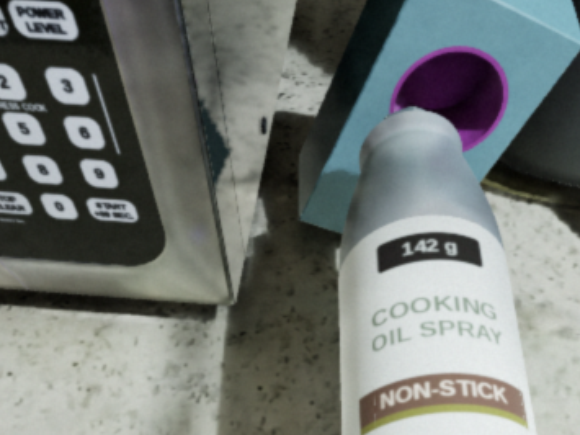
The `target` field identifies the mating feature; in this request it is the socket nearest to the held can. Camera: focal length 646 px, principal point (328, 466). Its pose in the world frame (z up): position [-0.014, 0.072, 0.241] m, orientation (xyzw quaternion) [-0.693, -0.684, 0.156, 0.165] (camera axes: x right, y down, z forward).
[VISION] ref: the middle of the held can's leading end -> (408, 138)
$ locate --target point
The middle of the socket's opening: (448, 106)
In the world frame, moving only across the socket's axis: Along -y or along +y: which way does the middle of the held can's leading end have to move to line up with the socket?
+y
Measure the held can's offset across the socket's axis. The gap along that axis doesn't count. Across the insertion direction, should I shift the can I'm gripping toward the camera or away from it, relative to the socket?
I should shift it away from the camera.
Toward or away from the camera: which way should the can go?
Away from the camera
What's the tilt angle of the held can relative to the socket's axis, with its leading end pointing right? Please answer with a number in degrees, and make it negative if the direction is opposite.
0
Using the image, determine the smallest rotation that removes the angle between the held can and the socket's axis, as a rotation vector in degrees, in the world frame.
[0, 0, 0]
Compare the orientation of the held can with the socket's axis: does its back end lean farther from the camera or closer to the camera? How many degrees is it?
0 degrees
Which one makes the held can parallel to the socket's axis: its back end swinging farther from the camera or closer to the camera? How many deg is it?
0 degrees
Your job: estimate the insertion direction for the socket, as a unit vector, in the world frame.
[-1.00, 0.00, 0.00]
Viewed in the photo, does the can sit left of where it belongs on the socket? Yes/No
Yes
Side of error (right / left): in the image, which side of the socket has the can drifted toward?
Left
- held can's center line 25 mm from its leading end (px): (413, 187)
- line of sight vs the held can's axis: 37 degrees
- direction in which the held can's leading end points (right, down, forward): [-0.01, -0.90, 0.44]
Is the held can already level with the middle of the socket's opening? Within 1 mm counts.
no
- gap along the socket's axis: 22.4 mm
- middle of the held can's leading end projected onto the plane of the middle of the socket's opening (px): (404, 98)
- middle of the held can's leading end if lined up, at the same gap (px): (454, 145)
